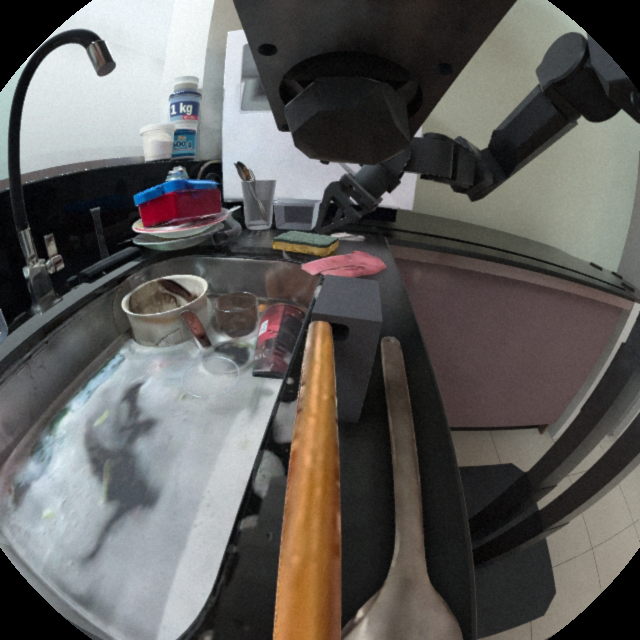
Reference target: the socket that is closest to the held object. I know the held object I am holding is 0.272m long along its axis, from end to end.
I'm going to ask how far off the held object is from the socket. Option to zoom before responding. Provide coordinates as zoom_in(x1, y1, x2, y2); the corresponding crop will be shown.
zoom_in(250, 290, 360, 400)
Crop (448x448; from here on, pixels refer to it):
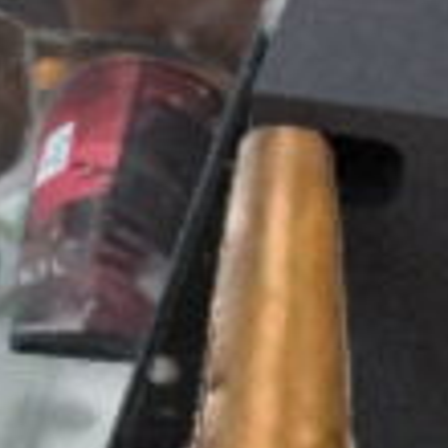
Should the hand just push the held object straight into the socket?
No. Tilt the held object's rear end 8° left and 4° towards the camera, pivoting on its leading end. Shift the held object 7 mm right and 1 mm away from the camera. Then push it straight in.
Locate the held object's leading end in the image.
[285, 152]
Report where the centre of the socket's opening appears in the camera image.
[344, 170]
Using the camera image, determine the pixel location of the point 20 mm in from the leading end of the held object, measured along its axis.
[281, 267]
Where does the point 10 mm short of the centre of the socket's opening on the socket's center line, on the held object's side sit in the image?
[334, 218]
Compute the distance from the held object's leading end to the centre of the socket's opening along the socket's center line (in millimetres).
1
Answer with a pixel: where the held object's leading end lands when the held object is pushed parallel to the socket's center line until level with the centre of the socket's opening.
[286, 147]
